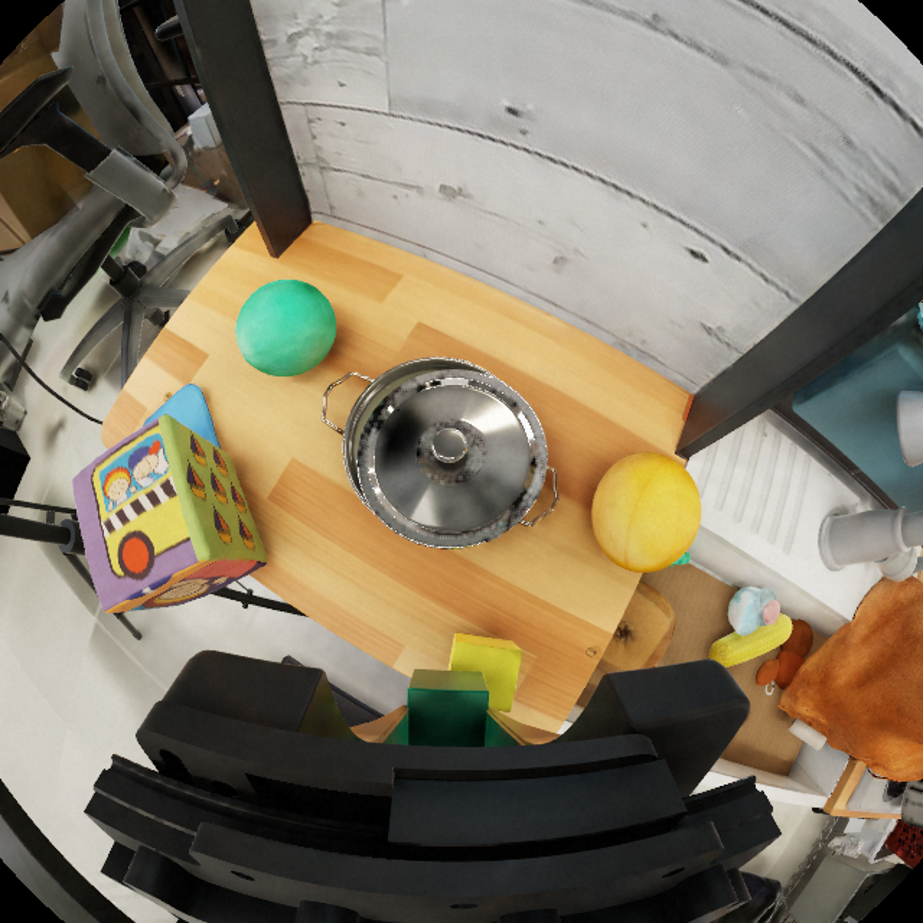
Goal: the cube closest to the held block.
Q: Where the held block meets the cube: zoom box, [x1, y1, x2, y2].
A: [320, 550, 600, 830]
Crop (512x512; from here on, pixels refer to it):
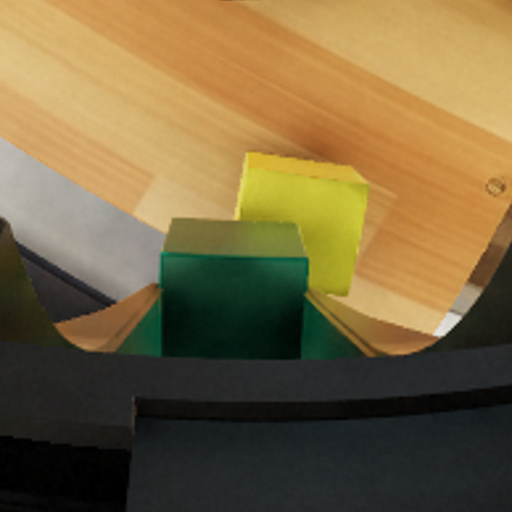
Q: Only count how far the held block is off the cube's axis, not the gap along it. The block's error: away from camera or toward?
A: Away from the camera.
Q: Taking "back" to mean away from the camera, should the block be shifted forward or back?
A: forward
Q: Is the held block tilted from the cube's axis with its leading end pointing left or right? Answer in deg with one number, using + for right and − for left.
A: 0
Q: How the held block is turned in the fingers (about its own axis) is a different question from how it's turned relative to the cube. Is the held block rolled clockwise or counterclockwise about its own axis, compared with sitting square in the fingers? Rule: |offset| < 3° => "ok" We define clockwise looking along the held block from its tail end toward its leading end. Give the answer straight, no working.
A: ok
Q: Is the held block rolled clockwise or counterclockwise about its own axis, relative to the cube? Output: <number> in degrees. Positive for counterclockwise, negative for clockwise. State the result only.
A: +7
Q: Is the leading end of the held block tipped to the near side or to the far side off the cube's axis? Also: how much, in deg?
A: 1° to the near side
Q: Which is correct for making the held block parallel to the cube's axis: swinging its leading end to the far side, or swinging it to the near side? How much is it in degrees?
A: 1° to the far side
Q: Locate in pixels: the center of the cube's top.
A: [299, 234]
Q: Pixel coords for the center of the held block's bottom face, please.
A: [232, 276]
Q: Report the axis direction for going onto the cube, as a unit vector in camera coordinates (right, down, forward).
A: [-0.02, 0.25, 0.97]
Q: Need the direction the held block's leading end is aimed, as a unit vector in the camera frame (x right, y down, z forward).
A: [-0.03, 0.23, 0.97]
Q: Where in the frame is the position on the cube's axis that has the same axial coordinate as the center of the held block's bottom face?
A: [300, 239]
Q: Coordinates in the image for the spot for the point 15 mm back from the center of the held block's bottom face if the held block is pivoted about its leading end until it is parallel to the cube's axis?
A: [231, 296]
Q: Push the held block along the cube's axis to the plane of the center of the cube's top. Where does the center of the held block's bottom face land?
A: [232, 271]
